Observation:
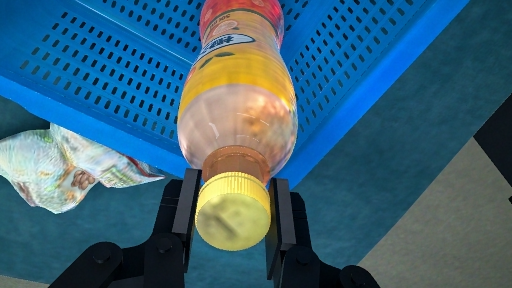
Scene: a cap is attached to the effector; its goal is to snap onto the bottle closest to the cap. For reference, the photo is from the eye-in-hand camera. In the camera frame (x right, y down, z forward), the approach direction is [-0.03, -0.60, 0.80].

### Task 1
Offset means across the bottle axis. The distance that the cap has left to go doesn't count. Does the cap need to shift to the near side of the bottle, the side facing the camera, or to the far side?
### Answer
far
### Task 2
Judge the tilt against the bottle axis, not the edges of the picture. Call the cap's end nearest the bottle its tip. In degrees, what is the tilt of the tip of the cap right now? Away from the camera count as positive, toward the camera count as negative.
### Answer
+9°
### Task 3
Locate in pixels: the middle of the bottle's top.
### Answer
(235, 192)
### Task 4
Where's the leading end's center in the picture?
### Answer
(233, 202)
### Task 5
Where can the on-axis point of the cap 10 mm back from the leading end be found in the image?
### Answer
(233, 217)
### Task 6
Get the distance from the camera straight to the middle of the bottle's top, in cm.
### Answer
18.2 cm
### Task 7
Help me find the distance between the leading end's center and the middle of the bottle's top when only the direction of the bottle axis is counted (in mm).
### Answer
8.1 mm
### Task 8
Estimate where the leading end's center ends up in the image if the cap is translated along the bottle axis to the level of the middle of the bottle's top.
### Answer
(234, 189)
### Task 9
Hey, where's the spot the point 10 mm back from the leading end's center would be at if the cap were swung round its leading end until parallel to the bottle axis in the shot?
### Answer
(233, 220)
